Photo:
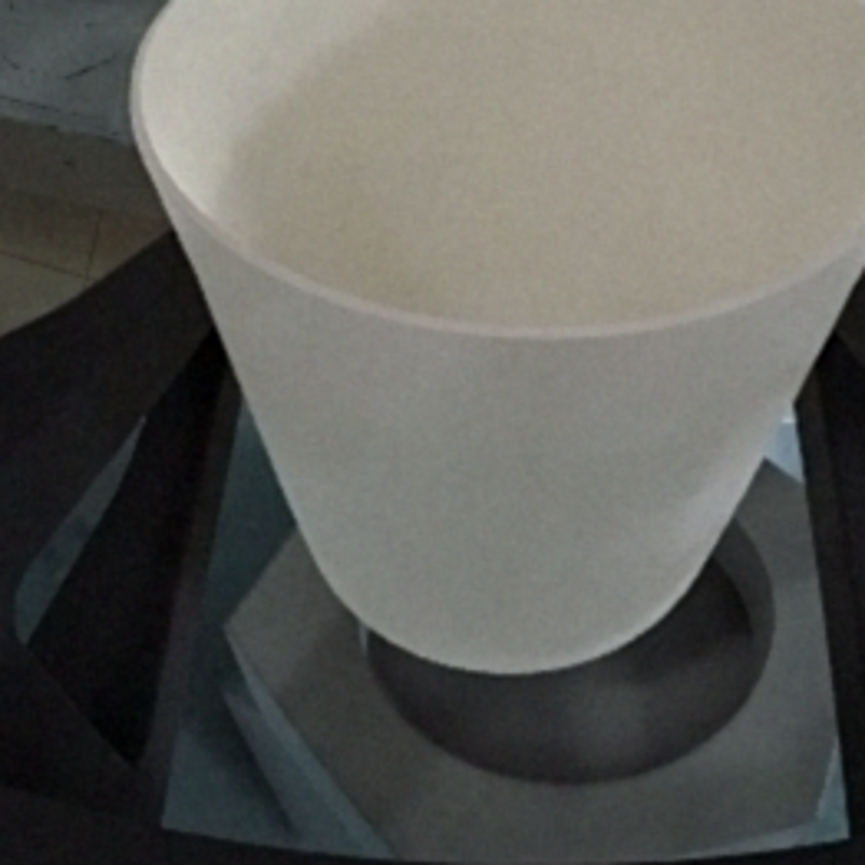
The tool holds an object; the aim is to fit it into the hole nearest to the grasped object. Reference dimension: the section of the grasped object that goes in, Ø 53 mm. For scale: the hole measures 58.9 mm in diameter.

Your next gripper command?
Shift the object 9 mm right. Then push it straight in.
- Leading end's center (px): [508, 510]
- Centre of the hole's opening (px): [568, 603]
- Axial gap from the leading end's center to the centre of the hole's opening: 24 mm
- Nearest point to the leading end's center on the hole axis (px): [581, 522]
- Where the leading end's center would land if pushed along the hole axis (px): [503, 592]
